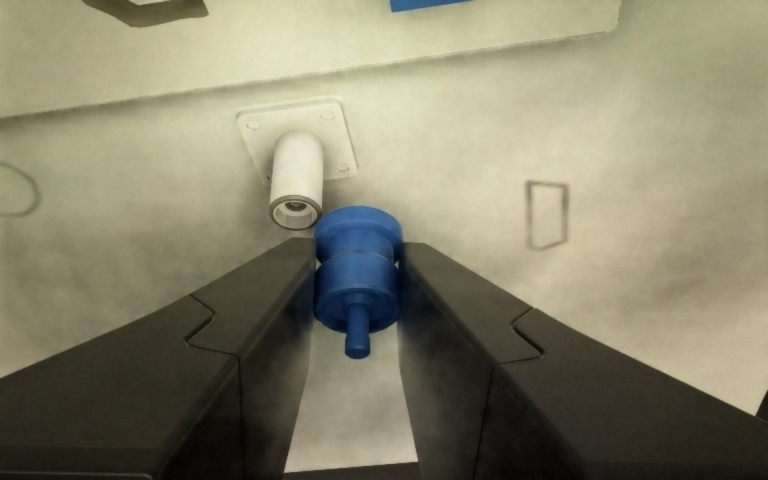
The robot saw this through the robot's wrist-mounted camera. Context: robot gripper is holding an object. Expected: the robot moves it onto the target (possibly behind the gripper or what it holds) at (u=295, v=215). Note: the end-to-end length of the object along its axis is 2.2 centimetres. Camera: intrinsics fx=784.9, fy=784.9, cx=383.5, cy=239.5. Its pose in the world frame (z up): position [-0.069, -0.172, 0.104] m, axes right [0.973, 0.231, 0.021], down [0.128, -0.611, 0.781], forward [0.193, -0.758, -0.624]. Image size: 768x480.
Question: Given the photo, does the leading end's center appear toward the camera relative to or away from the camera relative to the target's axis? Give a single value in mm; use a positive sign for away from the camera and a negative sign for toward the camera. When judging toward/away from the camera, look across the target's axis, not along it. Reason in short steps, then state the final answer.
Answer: Leading end at x=357, y=233, target at x=295, y=215
Gap along the axis ≈ 1.4 mm
Pushed straight on, it lands at x=357, y=226
Its miss has a component of 9.4 px away from the camera
Scale that way ≈ 4.01 px/mm
Offset = 9.4 / 4.01 = 2.3 mm
=> 2.3
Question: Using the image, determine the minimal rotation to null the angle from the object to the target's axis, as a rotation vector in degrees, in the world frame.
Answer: [0, 0, 0]
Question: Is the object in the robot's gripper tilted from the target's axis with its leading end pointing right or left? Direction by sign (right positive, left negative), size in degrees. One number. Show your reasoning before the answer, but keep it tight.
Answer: Leading end at x=357, y=233
20 mm back along its center line: x=357, y=340
If it were straight, that would be at x=358, y=340
The difference has a component of 0.4 px left
At about 6.92 px/mm, that's 0.4 / 6.92 = 0.1 mm
Its back end leans asin(0.1 / 20) = 0° that way
=> 0
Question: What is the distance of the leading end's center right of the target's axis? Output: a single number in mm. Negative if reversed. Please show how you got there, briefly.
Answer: Leading end at x=357, y=233, target at x=295, y=215
Gap along the axis ≈ 1.4 mm
Pushed straight on, it lands at x=357, y=226
Its miss has a component of 63.1 px right
Scale that way ≈ 6.27 px/mm
Offset = 63.1 / 6.27 = 10.1 mm
=> 10.1
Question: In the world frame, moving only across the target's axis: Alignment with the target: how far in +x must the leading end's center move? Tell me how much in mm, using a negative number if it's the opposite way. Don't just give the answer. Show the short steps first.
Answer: Move right ≈ -10.1 mm, along [0.99, 0.15, 0.00]
Move away from the camera ≈ -2.3 mm, along [0.15, -0.99, 0.00]
x: -10.1 × 0.99 + -2.3 × 0.15 = -10.3 mm
=> -10.3
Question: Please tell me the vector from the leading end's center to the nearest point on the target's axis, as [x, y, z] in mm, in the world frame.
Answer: [-10.3, 0.7, 0.0]
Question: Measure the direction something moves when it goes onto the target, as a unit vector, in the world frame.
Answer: [0.00, 0.00, -1.00]
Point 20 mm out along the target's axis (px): x=288, y=322
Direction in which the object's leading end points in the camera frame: [-0.02, -0.78, 0.63]
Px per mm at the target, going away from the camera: 4.1
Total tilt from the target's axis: 0°
